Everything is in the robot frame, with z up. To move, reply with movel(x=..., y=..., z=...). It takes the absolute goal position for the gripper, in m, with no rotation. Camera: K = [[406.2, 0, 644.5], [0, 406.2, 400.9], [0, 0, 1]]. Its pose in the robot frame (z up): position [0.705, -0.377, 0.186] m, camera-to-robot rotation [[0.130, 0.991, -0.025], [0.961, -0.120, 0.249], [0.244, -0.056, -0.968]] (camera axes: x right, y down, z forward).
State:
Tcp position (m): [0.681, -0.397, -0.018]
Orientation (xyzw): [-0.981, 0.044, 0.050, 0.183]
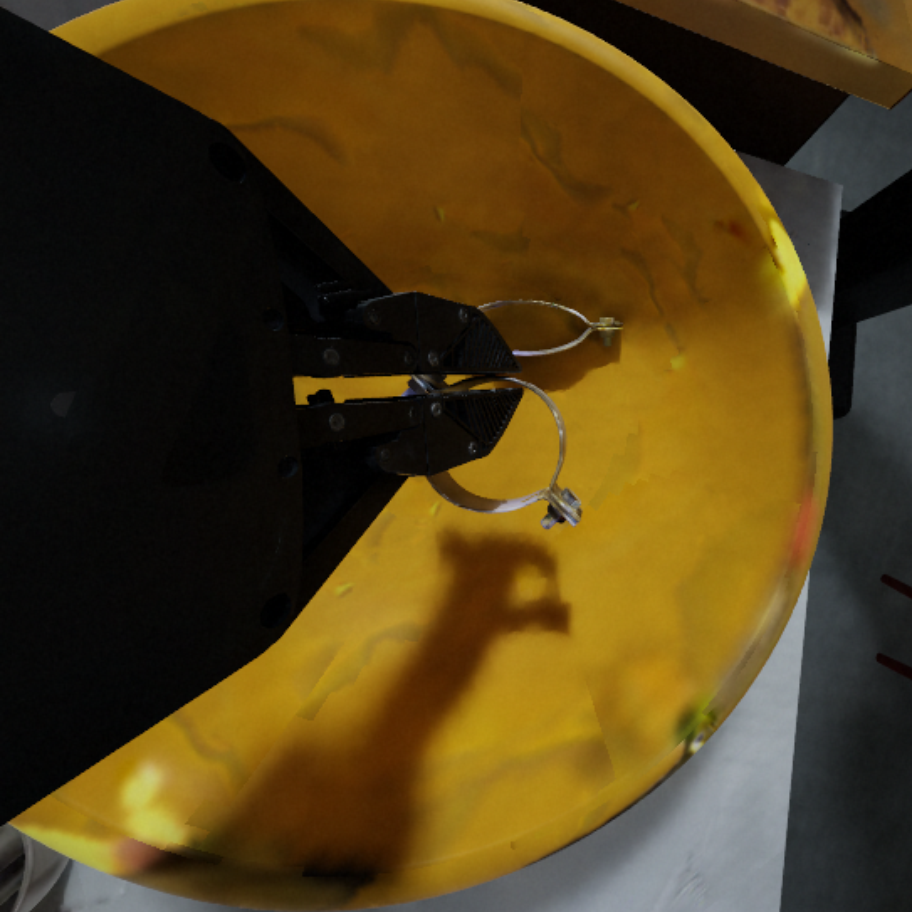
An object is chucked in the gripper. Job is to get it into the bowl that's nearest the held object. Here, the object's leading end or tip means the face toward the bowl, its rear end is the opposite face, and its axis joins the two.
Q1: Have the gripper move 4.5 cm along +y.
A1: movel(x=0.681, y=-0.352, z=-0.018)
